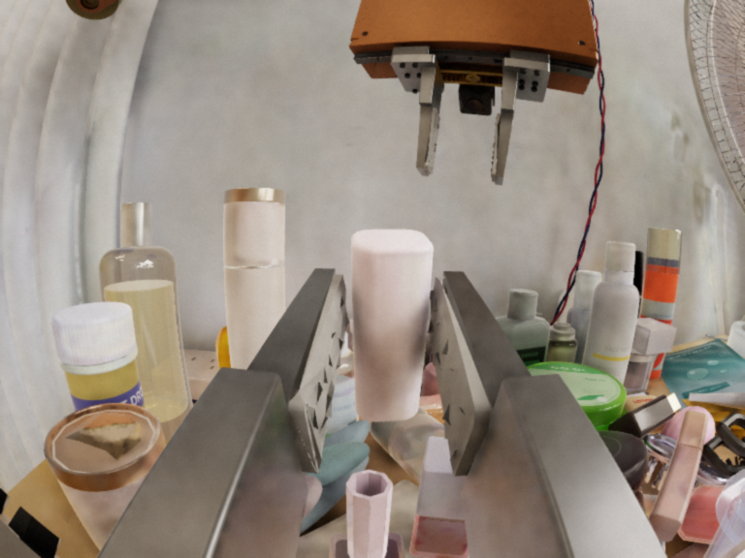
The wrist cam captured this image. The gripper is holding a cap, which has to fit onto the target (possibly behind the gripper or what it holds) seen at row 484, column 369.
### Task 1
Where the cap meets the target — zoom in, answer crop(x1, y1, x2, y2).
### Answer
crop(160, 150, 550, 540)
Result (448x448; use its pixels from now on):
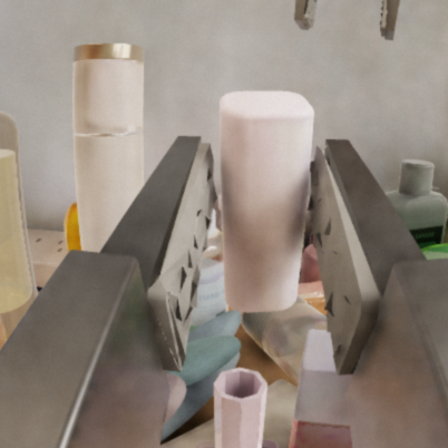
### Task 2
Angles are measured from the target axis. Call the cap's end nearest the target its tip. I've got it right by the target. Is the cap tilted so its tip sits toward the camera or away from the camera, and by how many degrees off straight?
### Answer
Tip away from the camera, 14°
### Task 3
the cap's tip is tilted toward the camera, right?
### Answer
no
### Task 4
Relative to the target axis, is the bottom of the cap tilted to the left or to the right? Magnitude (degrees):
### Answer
right, 1°
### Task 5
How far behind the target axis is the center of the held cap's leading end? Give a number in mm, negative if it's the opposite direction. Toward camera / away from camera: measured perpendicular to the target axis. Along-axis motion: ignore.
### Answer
-0.2
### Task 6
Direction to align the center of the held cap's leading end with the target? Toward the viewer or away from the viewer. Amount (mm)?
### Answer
away, 0.2 mm
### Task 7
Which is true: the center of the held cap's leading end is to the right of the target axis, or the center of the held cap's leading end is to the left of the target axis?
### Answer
right
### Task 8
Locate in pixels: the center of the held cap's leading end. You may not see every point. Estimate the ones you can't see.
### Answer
(259, 287)
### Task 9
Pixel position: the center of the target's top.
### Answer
(240, 384)
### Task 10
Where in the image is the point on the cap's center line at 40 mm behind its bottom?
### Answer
(264, 118)
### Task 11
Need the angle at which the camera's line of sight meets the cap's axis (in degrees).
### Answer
47°
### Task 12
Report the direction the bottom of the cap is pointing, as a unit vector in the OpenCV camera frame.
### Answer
[0.00, 0.93, 0.37]
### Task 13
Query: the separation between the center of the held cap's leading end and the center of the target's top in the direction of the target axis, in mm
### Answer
31.2 mm
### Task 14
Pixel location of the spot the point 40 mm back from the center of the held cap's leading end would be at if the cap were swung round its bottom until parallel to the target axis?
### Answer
(265, 110)
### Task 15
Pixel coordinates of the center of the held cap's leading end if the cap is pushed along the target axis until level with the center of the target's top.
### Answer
(254, 385)
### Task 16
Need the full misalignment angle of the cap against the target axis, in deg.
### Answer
14°
